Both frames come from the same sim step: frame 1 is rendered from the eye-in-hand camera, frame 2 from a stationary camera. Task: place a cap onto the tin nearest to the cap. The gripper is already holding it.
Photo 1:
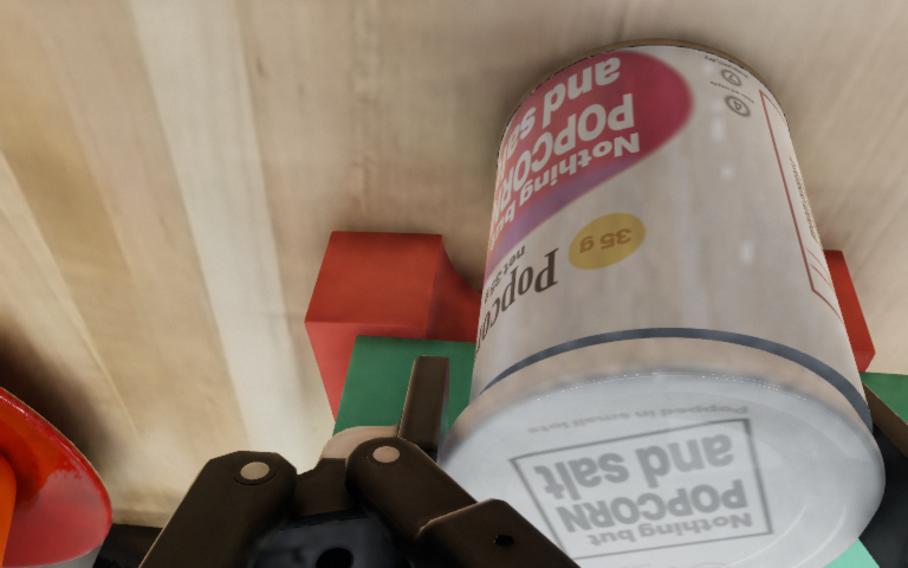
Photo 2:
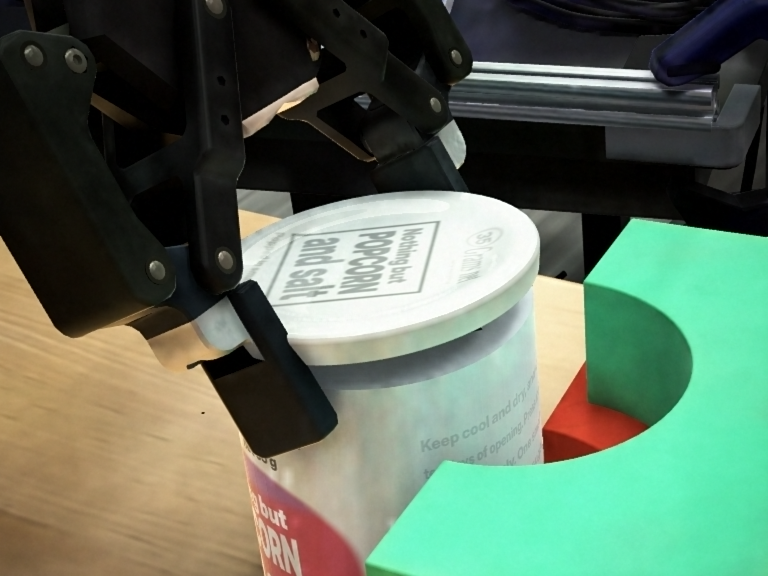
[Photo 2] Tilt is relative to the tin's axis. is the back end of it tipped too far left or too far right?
left

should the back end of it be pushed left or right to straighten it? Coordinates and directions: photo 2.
right

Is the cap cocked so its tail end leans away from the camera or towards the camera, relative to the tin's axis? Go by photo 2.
Away

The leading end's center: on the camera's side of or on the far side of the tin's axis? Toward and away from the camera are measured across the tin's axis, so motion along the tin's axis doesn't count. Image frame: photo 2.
Camera's side
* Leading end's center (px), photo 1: [643, 480]
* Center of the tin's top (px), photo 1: [658, 449]
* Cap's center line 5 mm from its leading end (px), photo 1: [647, 503]
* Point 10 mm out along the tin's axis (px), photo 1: [662, 498]
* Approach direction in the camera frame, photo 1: [0.11, -0.74, 0.67]
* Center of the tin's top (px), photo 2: [375, 300]
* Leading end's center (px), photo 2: [372, 285]
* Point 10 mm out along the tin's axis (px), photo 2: [371, 263]
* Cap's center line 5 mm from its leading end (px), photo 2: [369, 265]
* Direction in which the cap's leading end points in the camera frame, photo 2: [0.17, 0.90, 0.41]
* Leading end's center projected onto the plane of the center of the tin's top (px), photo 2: [375, 307]
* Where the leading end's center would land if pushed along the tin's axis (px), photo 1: [642, 452]
